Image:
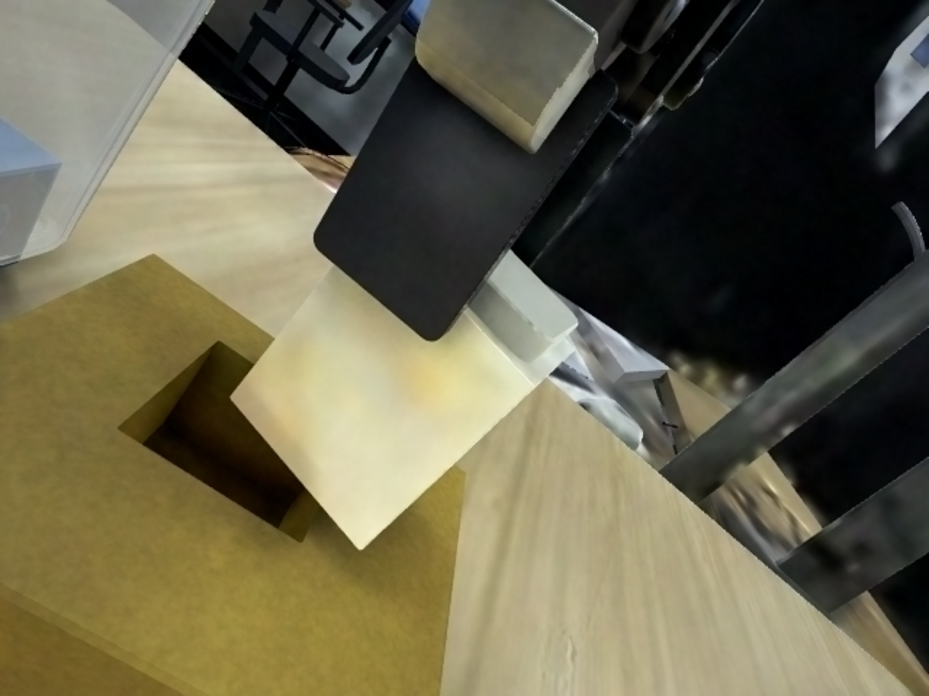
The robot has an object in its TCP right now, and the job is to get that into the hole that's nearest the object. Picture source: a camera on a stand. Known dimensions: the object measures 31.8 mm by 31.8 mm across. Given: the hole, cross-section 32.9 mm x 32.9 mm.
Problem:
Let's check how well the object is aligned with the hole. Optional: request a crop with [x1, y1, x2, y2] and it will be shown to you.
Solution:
[0, 136, 560, 696]
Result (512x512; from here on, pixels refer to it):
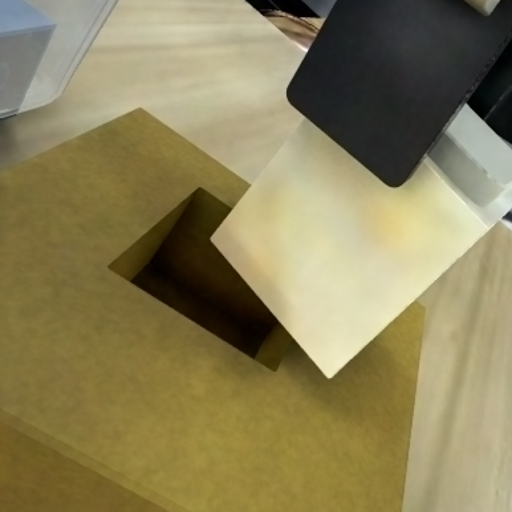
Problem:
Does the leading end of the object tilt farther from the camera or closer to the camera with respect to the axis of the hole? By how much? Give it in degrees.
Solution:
Closer, 0.8 degrees
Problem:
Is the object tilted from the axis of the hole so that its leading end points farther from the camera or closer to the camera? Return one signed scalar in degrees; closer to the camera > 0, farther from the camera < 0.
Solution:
+0.8
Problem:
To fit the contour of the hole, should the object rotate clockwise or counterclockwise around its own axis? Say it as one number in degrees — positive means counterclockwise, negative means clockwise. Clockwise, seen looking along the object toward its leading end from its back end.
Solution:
+21.6
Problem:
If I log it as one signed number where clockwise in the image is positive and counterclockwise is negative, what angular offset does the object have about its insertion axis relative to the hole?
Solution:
21.6°
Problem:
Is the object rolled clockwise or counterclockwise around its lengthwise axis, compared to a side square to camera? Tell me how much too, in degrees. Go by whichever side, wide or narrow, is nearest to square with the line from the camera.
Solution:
Clockwise, 10.6 degrees
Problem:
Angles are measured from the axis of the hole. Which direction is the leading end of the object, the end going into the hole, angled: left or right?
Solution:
left
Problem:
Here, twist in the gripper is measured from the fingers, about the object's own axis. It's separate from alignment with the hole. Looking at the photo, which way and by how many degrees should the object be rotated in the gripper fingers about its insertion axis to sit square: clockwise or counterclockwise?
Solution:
counterclockwise, 6.2°
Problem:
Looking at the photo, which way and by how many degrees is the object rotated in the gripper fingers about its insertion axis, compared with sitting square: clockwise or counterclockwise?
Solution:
clockwise, 6.2°
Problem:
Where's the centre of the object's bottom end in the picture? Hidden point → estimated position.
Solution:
(316, 279)
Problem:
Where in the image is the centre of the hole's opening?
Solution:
(233, 269)
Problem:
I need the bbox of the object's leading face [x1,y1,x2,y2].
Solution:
[208, 207, 401, 380]
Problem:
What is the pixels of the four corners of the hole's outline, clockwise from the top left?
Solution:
(106, 267), (199, 186), (322, 270), (275, 372)
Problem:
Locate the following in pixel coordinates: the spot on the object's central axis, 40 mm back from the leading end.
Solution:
(452, 134)
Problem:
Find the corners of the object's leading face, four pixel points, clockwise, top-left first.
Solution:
(208, 239), (308, 207), (401, 311), (328, 380)
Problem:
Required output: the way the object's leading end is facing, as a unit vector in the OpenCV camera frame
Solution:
[-0.65, 0.68, 0.35]
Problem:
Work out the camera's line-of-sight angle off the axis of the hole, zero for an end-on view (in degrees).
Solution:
49.9 degrees
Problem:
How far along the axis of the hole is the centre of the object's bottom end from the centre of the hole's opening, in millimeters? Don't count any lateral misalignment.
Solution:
8.8 mm
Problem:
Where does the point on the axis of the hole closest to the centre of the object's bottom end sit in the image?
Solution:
(256, 239)
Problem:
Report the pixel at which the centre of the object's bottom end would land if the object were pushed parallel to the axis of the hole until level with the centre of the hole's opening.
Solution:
(293, 307)
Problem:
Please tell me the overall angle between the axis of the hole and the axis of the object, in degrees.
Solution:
2.1 degrees
